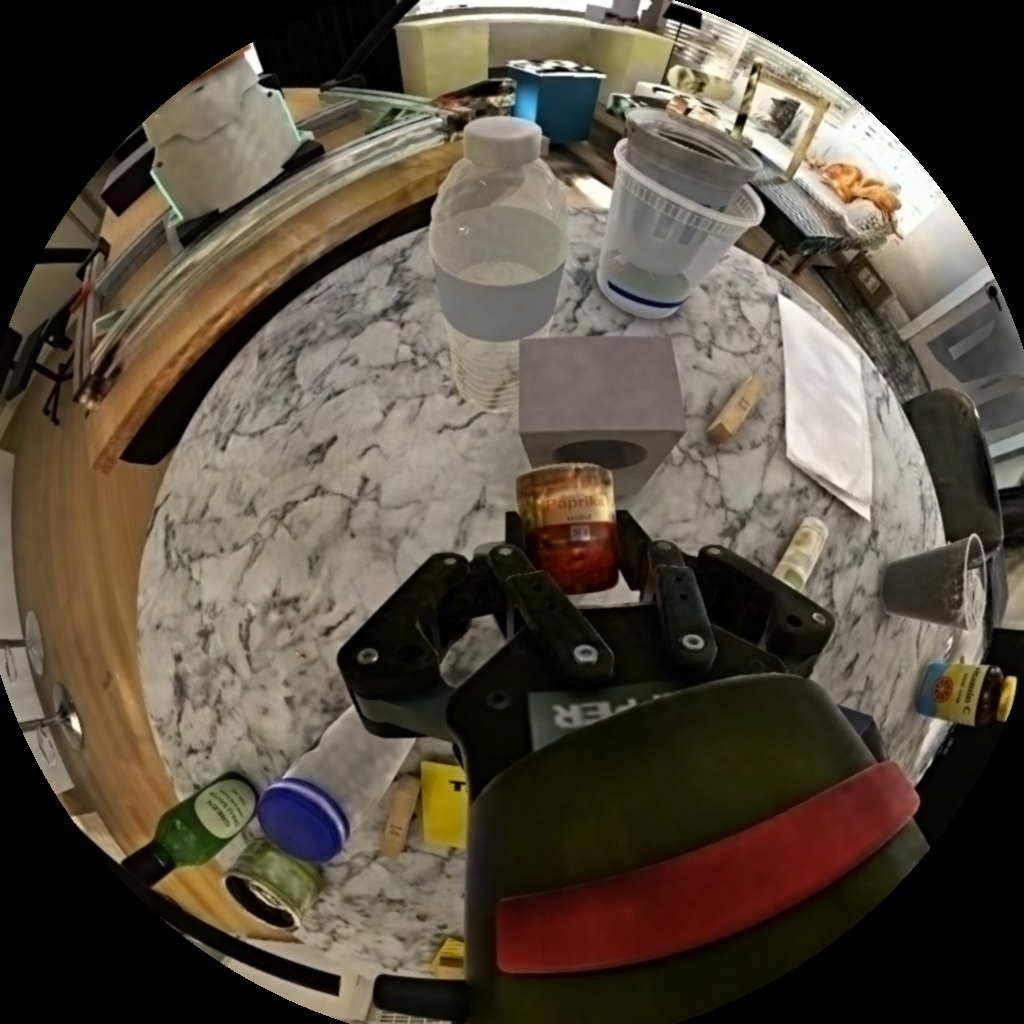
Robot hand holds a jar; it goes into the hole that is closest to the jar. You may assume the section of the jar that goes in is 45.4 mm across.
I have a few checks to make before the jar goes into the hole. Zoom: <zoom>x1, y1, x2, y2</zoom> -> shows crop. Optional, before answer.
<zoom>460, 390, 730, 660</zoom>
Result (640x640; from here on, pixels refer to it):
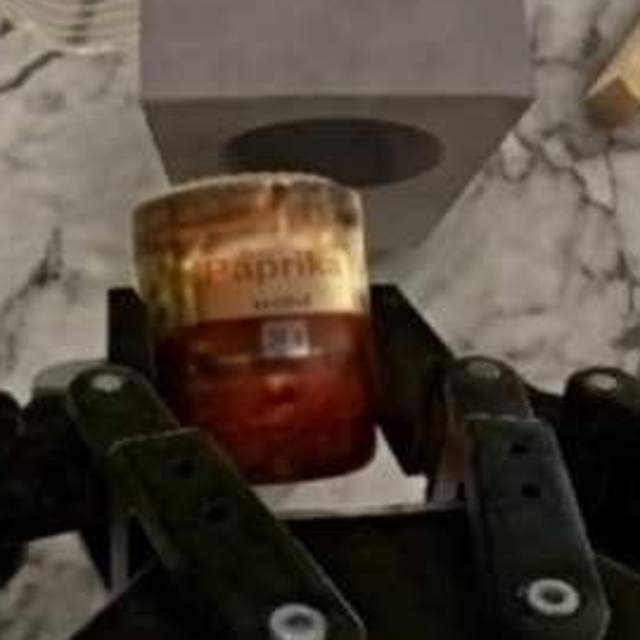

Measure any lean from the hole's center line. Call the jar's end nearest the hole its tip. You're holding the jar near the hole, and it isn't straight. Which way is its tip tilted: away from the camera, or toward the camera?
toward

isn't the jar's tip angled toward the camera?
yes

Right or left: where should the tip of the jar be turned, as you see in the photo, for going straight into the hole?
right

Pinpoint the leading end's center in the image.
(243, 194)

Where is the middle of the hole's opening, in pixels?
(330, 158)

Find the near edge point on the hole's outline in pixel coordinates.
(334, 117)

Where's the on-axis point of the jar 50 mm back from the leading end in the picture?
(264, 452)

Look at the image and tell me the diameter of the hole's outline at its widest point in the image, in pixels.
233 px

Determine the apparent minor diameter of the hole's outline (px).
72 px

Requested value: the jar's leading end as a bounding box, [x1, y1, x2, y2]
[143, 167, 341, 216]

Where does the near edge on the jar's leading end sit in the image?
(237, 168)

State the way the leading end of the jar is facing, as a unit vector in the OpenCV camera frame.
[-0.07, -0.99, 0.13]

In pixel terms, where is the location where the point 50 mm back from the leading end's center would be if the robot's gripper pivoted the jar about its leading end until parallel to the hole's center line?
(243, 453)
